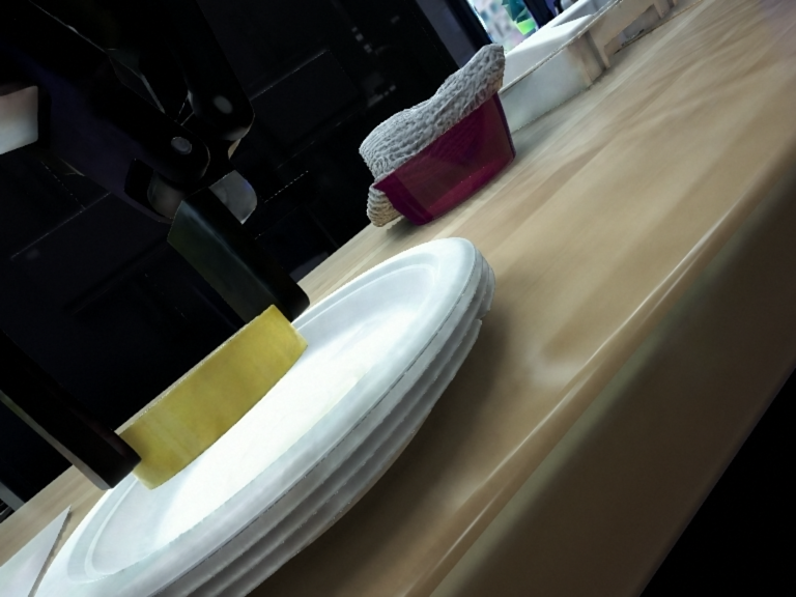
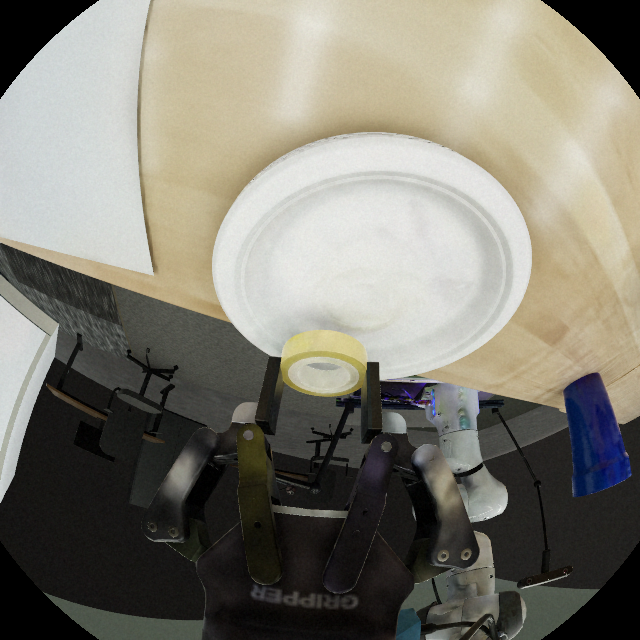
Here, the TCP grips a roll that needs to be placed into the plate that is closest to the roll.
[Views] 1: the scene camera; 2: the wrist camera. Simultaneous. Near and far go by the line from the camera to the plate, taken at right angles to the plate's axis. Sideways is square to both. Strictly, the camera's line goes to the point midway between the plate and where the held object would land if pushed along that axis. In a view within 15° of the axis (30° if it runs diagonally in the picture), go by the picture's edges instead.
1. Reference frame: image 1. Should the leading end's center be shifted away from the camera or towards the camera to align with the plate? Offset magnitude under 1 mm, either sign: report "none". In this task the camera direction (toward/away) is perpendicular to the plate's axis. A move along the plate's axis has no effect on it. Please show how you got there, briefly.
Image 1: leading end at (233, 409), plate at (268, 380)
Image 2: leading end at (324, 356), plate at (378, 310)
Let g be the gap along the axis, d the offset away from image 1's camera, and s the offset to the right in image 1
s ≈ -11.5 mm
In image 1 it looks 0.3 mm out along the axis: 0.98 g + 0.2 d + 0.01 s = 0.3
In image 2 it looks 22.7 mm out along the axis: 0.77 g - 0.54 d + 0.34 s = 22.7
Solving: g = 8.1 mm, d = -37.7 mm
=> away
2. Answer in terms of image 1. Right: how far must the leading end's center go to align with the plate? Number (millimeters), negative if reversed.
+11.5
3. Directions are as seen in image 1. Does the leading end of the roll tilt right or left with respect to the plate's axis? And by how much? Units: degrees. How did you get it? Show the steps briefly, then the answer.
Leading end at (233, 409)
10 mm back along its center line: (203, 378)
If it were straight, that would be at (204, 378)
The difference has a component of 0.9 px left
At about 4.7 px/mm, that's 0.9 / 4.7 = 0.2 mm
Its back end leans asin(0.2 / 10) = 1° that way, so its leading end points right
=> right, 1 degree
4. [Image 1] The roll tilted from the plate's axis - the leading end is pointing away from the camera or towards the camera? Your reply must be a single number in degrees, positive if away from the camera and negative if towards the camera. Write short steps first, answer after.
If it were straight, the roll would be seen about 79° from end-on
It's seen about 84° from end-on
Its back end leans 84 - 79 = 5° away from the camera, so its leading end points towards the camera
=> -5
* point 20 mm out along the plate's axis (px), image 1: (226, 333)
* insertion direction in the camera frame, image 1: [0.59, 0.77, 0.24]
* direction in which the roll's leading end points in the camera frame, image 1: [0.64, 0.75, 0.16]
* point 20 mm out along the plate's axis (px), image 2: (380, 347)
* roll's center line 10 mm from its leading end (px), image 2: (323, 372)
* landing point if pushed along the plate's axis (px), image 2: (325, 344)
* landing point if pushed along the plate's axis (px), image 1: (256, 433)
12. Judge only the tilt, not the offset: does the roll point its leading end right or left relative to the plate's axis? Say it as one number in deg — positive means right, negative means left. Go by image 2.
-1
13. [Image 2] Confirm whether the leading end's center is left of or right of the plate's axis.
left
